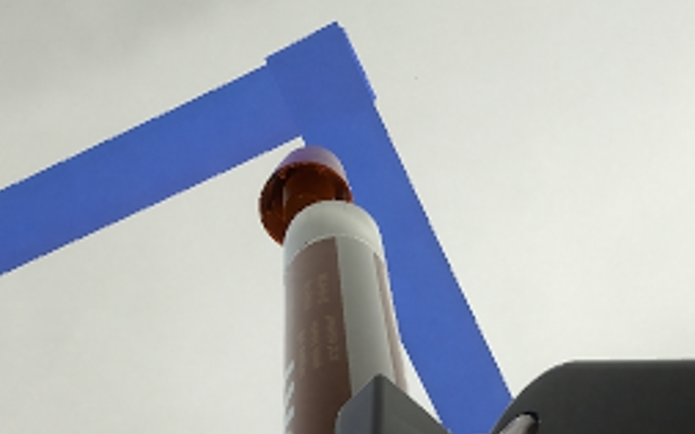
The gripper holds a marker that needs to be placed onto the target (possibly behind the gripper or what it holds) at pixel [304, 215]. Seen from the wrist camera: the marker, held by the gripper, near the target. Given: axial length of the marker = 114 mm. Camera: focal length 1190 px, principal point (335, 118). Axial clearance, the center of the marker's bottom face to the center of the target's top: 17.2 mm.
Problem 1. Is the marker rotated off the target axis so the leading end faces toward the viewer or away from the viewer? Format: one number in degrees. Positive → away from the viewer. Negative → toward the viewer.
-4

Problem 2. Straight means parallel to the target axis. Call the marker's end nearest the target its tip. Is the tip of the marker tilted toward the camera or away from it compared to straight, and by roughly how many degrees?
Toward the camera, 4°

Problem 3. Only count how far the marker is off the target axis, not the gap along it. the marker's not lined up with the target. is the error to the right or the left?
to the right

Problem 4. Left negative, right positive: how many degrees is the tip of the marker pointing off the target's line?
-4°

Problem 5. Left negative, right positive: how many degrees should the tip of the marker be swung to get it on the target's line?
4°
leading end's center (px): (332, 244)
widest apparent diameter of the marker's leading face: 97 px
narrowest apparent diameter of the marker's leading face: 89 px
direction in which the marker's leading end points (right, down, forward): [-0.04, -0.29, 0.96]
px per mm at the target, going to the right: 5.1
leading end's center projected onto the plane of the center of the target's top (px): (335, 217)
